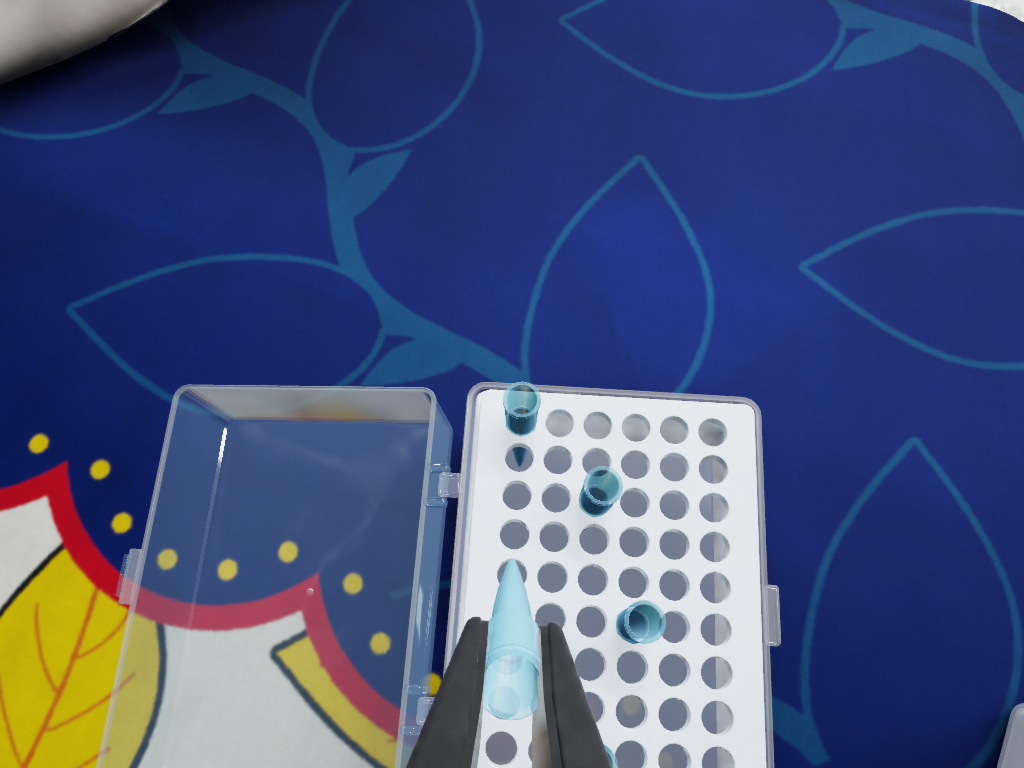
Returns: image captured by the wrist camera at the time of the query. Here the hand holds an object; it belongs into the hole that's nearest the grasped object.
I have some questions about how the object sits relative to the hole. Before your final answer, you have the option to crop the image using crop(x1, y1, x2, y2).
crop(440, 480, 580, 620)
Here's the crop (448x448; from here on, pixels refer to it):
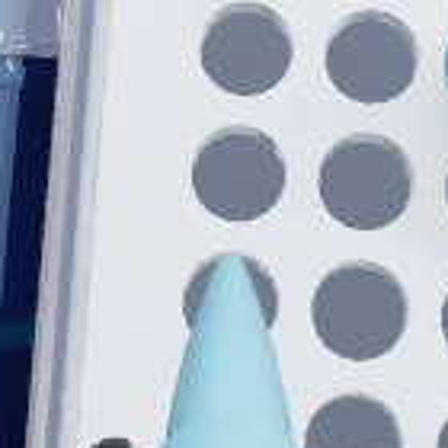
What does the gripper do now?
Tilt the object's top 19 deg up in the image, pivoting on its lower end. Then guide it straight in.
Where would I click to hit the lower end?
(229, 260)
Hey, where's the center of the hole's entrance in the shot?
(229, 302)
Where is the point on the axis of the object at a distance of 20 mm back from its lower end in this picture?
(229, 334)
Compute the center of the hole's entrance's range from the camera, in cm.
21.4 cm
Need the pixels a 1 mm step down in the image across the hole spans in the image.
12.5
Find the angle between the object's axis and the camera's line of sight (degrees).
13
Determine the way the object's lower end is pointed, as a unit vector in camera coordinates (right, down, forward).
[0.00, 0.00, 1.00]
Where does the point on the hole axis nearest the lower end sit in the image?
(227, 261)
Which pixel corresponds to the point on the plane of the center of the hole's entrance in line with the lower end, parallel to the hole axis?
(232, 302)
